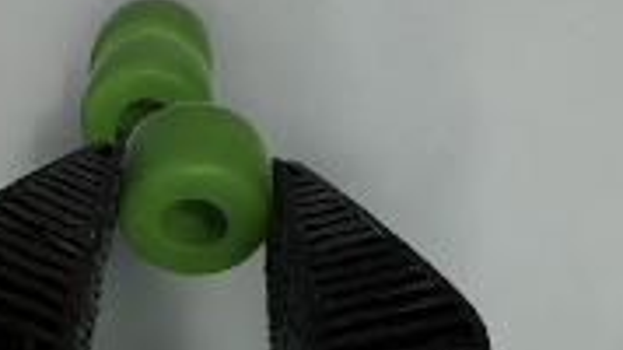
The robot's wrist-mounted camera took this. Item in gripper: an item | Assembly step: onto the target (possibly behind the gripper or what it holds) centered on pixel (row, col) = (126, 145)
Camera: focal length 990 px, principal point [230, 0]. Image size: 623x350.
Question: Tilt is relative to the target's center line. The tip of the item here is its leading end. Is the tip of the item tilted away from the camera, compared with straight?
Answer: No
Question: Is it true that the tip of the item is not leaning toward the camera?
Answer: No
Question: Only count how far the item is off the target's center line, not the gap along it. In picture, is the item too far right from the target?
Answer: Yes
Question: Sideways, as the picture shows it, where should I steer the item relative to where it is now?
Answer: Further left
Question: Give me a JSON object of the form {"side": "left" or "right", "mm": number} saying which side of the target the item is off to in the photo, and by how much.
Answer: {"side": "right", "mm": 10.7}
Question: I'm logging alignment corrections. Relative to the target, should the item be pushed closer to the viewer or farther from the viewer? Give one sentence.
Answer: It should be pushed farther from the viewer.
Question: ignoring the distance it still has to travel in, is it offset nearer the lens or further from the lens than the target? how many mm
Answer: nearer the lens, 1.9 mm
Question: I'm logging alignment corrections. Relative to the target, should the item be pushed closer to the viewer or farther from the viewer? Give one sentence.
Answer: It should be pushed farther from the viewer.
